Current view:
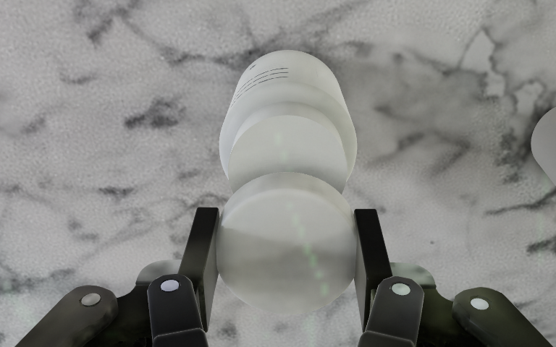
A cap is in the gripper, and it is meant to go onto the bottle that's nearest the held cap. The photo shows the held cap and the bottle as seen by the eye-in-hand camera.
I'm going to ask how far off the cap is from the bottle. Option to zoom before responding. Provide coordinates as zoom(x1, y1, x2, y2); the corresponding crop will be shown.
zoom(160, 37, 470, 347)
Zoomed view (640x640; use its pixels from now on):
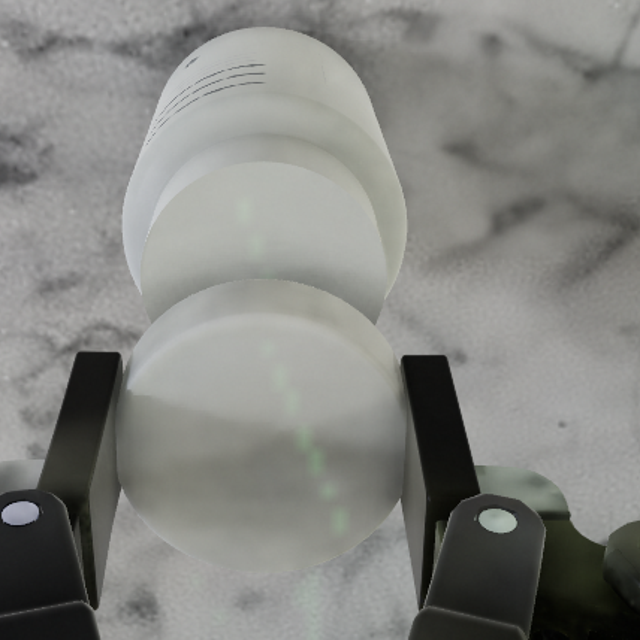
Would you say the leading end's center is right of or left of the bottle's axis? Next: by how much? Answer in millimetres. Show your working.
Leading end at [262, 408], bottle at [262, 280]
Gap along the axis ≈ 8.3 mm
Pushed straight on, it lands at [263, 385]
Its miss has a component of 2.7 px right
Scale that way ≈ 5.97 px/mm
Offset = 2.7 / 5.97 = 0.5 mm
Answer: right, 0.5 mm
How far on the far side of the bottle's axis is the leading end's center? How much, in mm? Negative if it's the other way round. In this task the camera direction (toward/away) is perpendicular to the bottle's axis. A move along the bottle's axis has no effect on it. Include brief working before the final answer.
Leading end at [262, 408], bottle at [262, 280]
Gap along the axis ≈ 8.3 mm
Pushed straight on, it lands at [263, 385]
Its miss has a component of 105.0 px away from the camera
Scale that way ≈ 5.43 px/mm
Offset = 105.0 / 5.43 = 19.3 mm
Answer: +19.3
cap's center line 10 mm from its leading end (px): [262, 439]
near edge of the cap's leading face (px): [265, 276]
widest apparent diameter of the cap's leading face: 286 px
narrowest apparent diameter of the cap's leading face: 249 px
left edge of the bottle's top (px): [139, 277]
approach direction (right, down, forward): [0.02, -0.37, 0.93]
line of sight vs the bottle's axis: 22°
